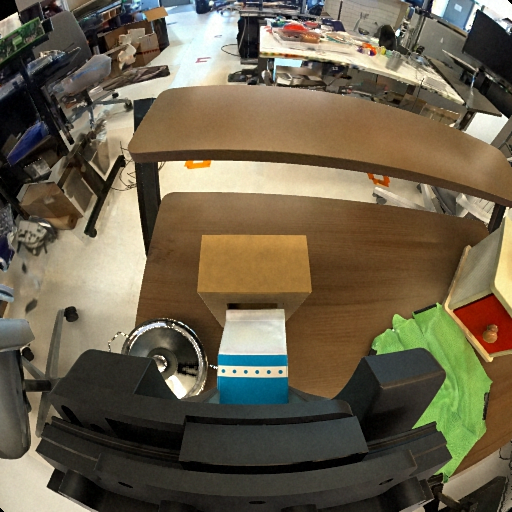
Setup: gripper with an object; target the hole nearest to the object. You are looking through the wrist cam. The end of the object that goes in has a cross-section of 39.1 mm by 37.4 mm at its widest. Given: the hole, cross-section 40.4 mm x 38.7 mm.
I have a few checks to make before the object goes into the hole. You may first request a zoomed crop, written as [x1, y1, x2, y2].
[160, 220, 350, 410]
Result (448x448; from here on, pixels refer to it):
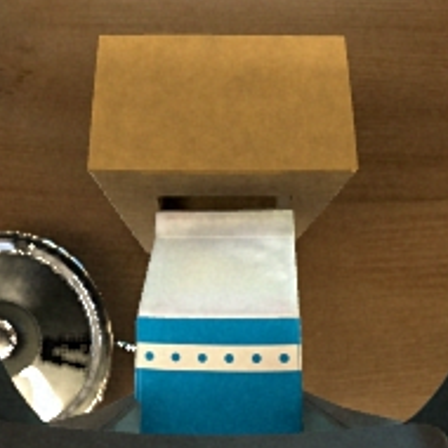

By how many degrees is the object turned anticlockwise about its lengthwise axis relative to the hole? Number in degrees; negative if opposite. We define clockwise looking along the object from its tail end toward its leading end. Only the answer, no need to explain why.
8

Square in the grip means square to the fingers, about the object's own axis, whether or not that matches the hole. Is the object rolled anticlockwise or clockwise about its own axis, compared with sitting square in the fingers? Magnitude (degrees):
Anticlockwise, 8 degrees

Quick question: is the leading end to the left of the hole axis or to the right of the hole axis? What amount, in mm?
Right, 0.5 mm

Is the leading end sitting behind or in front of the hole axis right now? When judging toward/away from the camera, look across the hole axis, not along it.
In front

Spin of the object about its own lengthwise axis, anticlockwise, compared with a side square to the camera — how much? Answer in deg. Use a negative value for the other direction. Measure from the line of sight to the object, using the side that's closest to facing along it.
7
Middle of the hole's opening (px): (222, 210)
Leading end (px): (223, 209)
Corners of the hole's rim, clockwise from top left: (153, 195), (293, 195), (278, 221), (163, 221)
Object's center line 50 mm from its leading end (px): (224, 392)
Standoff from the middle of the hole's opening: 5.2 mm
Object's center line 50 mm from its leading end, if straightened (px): (225, 392)
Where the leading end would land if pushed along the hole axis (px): (223, 191)
